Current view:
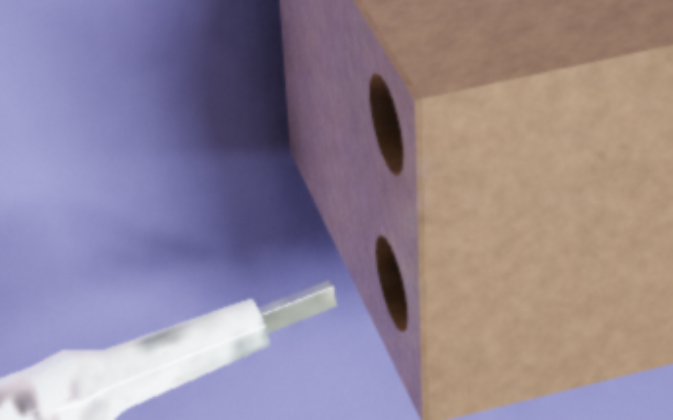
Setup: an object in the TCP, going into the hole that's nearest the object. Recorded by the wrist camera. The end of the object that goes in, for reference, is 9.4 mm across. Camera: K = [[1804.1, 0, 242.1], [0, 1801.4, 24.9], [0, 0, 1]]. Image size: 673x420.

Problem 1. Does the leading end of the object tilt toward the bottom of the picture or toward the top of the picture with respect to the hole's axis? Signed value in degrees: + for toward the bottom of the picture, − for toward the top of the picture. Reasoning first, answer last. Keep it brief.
Leading end at [333, 292]
30 mm back along its center line: [65, 399]
If it were straight, that would be at [53, 358]
The difference has a component of 42.7 px toward the bottom of the picture
At about 9.9 px/mm, that's 42.7 / 9.9 = 4.3 mm
Its back end leans asin(4.3 / 30) = 8° that way, so its leading end points toward the top of the picture
Final answer: -8
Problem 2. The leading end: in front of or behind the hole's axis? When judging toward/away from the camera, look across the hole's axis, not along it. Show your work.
Leading end at [333, 292], hole at [391, 283]
Gap along the axis ≈ 5.7 mm
Pushed straight in, it lands at [384, 281]
Its miss has a component of 5.9 px away from the viewer
Scale that way ≈ 2.14 px/mm
Offset = 5.9 / 2.14 = 2.8 mm
Final answer: Behind
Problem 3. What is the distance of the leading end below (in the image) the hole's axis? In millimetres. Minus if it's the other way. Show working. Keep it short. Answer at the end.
Leading end at [333, 292], hole at [391, 283]
Gap along the axis ≈ 5.7 mm
Pushed straight in, it lands at [384, 281]
Its miss has a component of 3.9 px toward the top of the picture
Scale that way ≈ 9.62 px/mm
Offset = 3.9 / 9.62 = 0.4 mm
Final answer: -0.4
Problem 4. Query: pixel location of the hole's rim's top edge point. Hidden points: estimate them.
[379, 234]
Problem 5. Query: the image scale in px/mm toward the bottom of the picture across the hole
9.7
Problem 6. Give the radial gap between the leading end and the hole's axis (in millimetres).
2.8 mm
